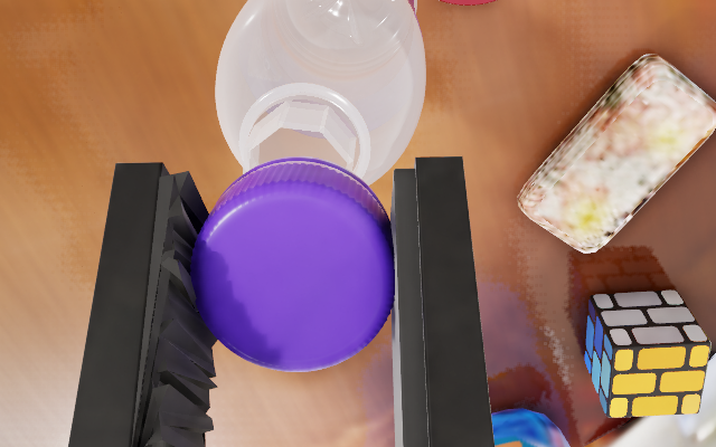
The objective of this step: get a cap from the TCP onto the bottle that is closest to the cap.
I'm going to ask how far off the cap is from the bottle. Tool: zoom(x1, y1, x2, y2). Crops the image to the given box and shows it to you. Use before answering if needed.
zoom(130, 0, 550, 420)
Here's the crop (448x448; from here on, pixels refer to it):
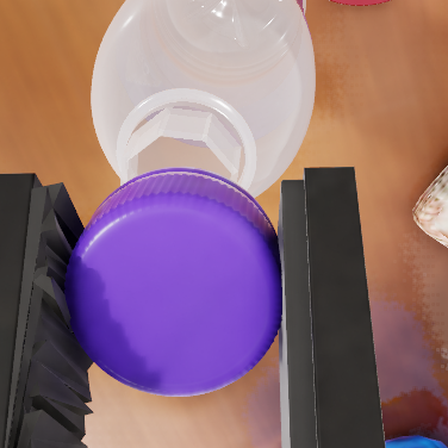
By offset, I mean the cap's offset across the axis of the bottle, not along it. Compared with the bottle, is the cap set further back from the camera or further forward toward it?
Further forward
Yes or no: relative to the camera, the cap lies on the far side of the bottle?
No
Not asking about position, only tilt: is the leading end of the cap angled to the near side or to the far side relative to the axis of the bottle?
Far side
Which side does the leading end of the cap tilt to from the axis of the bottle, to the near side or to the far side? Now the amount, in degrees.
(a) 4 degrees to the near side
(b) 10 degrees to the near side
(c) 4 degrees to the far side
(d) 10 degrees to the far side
d
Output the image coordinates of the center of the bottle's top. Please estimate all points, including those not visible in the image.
(178, 186)
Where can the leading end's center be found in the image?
(182, 259)
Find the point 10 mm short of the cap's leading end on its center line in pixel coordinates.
(177, 285)
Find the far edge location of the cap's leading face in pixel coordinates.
(161, 344)
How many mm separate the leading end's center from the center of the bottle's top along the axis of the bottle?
36.4 mm
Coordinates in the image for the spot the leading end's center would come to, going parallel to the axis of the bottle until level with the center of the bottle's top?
(202, 167)
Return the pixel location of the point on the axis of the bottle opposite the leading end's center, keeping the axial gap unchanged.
(152, 282)
